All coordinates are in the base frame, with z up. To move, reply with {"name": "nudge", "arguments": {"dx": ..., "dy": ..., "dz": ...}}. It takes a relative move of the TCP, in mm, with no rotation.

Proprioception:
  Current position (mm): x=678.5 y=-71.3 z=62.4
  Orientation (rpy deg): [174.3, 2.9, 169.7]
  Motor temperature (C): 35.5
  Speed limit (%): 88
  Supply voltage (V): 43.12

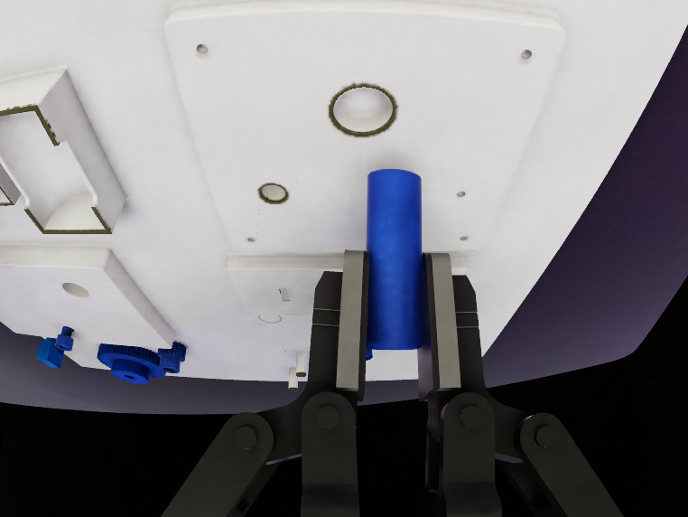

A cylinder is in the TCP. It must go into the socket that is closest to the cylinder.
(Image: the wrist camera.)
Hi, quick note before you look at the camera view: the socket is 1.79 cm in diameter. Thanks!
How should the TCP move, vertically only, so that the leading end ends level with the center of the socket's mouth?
{"name": "nudge", "arguments": {"dx": 0.0, "dy": 0.0, "dz": -17.5}}
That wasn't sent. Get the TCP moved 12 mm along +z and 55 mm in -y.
{"name": "nudge", "arguments": {"dx": 0.0, "dy": -55.0, "dz": 12.0}}
